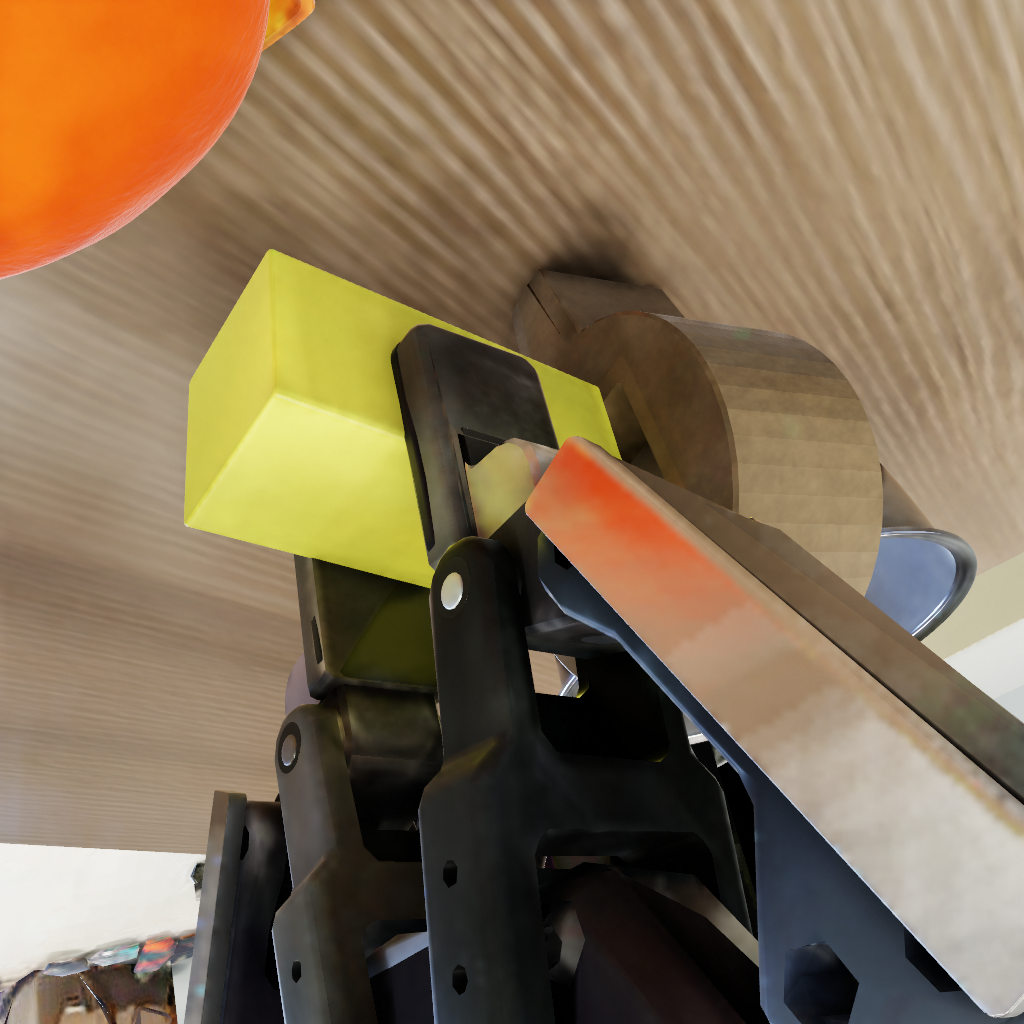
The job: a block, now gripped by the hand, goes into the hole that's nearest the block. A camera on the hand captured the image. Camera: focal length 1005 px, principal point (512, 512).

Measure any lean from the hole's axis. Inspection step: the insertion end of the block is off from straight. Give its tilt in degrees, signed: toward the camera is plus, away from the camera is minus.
-4°
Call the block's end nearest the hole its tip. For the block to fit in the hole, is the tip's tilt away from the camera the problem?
Yes
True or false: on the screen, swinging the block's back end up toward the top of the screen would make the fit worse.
True
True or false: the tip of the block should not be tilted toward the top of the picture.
False
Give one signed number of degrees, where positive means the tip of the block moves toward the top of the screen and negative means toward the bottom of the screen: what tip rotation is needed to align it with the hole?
13
